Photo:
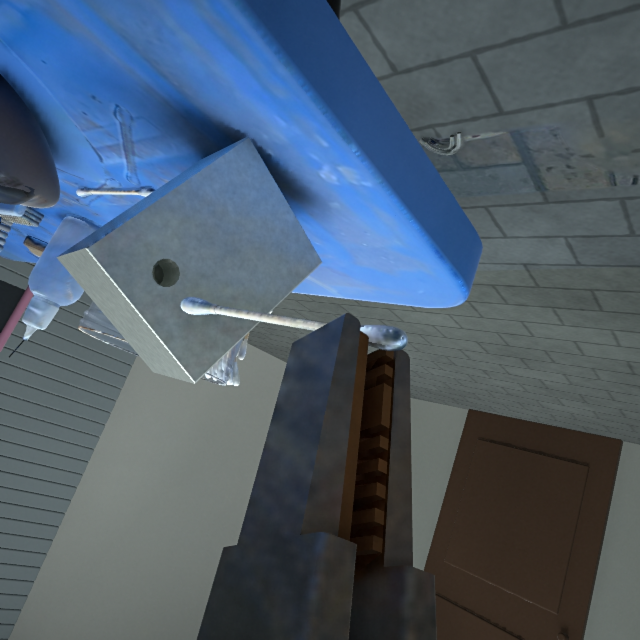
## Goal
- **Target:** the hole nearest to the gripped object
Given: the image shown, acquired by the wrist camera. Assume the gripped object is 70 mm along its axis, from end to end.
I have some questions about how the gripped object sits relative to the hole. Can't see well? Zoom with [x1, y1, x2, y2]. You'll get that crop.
[70, 230, 270, 430]
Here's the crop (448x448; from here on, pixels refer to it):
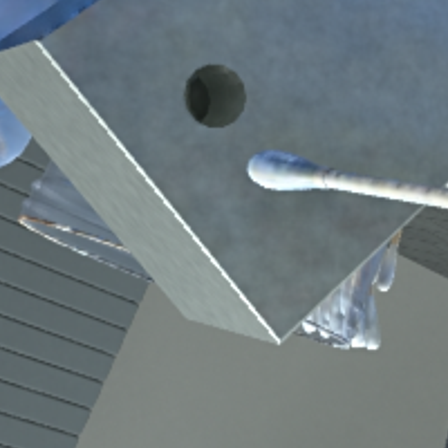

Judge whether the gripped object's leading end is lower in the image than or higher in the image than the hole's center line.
Lower

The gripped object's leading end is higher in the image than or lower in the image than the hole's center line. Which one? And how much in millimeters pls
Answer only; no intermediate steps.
Lower, 9.4 mm

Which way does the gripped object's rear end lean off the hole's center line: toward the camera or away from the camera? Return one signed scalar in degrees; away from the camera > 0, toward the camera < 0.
9

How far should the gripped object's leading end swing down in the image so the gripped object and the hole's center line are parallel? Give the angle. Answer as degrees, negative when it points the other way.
6

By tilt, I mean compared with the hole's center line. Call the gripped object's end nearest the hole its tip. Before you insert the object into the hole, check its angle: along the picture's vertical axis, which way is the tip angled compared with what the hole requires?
Up

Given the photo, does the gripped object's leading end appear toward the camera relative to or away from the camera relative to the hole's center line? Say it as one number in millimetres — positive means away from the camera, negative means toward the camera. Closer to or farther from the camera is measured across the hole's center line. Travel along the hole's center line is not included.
-5.9

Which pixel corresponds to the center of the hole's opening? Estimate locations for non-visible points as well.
x=215, y=95

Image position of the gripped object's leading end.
x=256, y=166

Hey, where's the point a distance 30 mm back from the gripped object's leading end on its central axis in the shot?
x=419, y=194

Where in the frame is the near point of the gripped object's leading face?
x=241, y=167

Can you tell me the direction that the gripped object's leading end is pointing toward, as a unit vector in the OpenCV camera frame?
[-0.74, -0.12, 0.66]

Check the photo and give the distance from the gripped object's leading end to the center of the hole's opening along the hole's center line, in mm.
25.0 mm

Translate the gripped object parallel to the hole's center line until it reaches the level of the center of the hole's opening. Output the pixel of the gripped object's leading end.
x=180, y=166

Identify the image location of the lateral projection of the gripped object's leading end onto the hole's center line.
x=294, y=86

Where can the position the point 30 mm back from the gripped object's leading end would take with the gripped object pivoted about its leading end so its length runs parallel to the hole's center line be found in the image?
x=380, y=166
